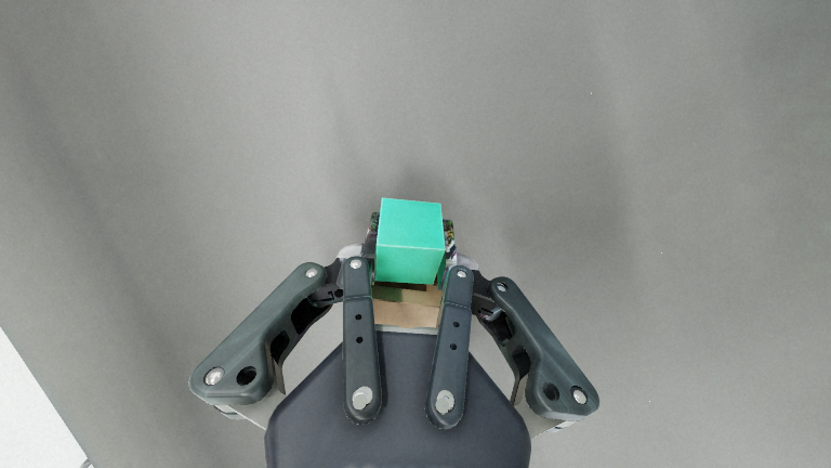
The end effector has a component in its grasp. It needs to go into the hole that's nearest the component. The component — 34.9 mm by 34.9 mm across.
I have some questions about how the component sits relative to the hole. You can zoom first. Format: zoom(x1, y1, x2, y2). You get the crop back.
zoom(360, 180, 490, 310)
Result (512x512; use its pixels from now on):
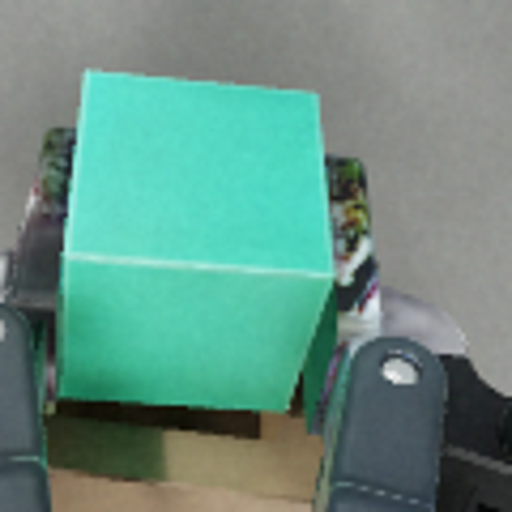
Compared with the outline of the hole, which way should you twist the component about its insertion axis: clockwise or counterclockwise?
Twist it clockwise.
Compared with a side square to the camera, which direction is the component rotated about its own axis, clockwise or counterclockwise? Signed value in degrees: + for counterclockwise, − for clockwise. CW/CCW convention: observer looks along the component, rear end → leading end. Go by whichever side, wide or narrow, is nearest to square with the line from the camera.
7.0
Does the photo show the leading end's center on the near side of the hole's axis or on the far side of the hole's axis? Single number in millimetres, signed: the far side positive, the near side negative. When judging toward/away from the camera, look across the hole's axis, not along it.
2.1
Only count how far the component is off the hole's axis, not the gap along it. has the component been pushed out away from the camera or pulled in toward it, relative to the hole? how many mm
pushed out away from the camera, 2.1 mm
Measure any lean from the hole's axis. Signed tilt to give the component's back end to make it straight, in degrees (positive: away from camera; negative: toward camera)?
+6.7°
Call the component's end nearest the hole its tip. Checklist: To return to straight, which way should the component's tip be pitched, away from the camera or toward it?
The tip should be pitched 6.7° toward the camera.
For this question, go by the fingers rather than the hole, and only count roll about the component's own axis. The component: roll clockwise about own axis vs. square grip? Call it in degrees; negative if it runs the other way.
-1.7
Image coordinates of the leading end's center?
[176, 311]
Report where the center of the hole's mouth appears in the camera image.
[171, 338]
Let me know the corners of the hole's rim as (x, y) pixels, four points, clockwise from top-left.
[78, 248], [279, 275], [277, 442], [44, 414]
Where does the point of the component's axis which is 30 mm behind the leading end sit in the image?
[198, 190]
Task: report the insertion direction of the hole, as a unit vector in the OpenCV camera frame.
[-0.14, 0.73, 0.67]
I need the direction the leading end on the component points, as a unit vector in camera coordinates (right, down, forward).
[-0.13, 0.64, 0.75]
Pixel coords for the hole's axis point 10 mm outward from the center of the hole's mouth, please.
[178, 297]
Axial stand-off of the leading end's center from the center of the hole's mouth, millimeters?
4.3 mm
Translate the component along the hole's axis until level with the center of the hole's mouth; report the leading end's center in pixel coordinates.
[173, 329]
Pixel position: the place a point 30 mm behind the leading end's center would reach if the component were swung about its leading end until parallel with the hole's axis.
[199, 173]
